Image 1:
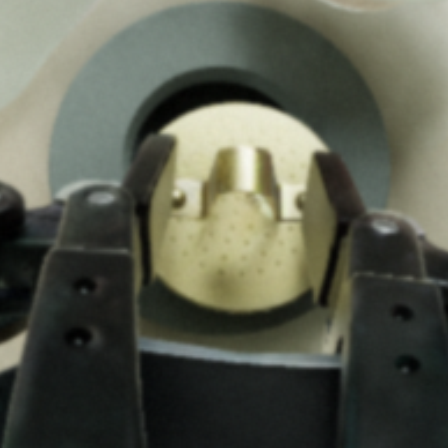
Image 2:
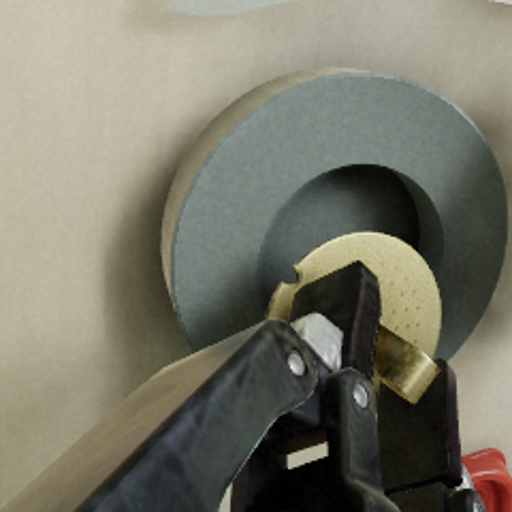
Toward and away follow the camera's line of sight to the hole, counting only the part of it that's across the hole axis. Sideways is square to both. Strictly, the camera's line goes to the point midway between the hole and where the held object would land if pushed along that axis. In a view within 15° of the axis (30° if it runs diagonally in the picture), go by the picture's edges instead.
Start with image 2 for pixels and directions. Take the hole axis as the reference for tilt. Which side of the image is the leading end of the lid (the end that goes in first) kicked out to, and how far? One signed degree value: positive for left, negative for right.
13°
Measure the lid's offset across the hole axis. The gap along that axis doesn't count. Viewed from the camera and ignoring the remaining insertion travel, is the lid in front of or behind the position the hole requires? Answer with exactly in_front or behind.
behind
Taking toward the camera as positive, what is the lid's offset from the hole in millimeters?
-5.6 mm
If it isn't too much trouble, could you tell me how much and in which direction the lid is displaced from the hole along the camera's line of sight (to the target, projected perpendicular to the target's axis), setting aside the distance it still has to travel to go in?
5.6 mm away from the camera
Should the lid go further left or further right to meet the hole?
right
